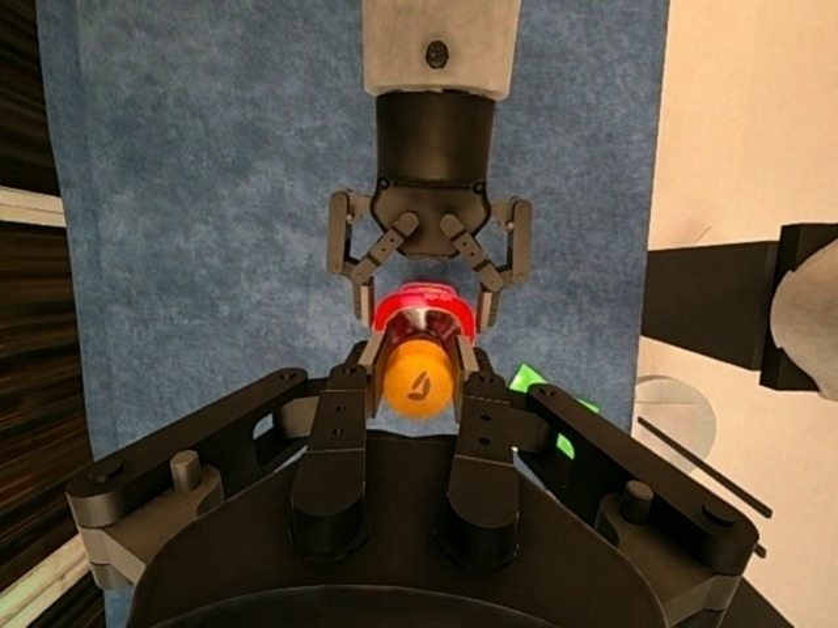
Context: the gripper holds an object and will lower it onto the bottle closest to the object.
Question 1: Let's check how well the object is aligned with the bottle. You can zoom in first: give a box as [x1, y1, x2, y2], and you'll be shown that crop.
[340, 300, 480, 440]
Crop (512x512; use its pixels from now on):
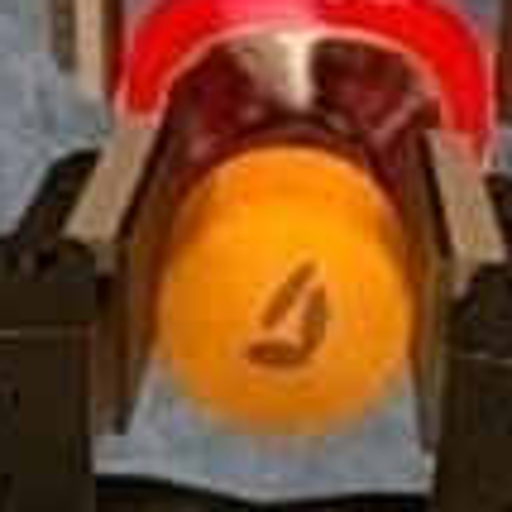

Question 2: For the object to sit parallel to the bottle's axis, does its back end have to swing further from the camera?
No

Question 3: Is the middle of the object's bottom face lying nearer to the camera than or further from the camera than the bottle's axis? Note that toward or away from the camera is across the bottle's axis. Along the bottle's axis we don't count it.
Further

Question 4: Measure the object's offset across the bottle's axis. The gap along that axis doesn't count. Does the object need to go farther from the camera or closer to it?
Closer to the camera, by 2 mm.
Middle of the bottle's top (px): [292, 234]
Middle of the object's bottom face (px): [287, 258]
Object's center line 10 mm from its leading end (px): [285, 294]
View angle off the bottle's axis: 16 degrees
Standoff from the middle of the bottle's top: 4 mm
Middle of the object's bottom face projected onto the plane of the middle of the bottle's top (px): [288, 249]
